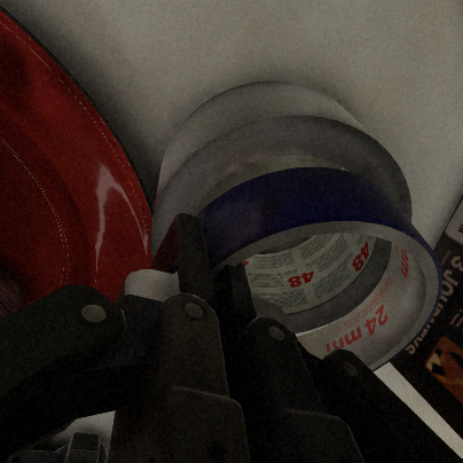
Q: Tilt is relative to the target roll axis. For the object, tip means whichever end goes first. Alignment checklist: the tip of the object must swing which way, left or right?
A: right
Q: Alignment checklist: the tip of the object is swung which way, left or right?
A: left
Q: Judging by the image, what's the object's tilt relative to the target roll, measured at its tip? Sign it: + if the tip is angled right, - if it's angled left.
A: -2°
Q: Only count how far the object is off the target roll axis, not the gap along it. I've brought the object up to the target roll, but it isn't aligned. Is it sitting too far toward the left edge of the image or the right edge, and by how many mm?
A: The left edge, 1.0 mm
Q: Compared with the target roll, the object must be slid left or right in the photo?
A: Right
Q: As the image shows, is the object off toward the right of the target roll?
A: No
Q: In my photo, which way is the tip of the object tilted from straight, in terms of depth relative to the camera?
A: Toward the camera
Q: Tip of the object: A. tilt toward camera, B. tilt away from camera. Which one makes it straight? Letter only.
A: B
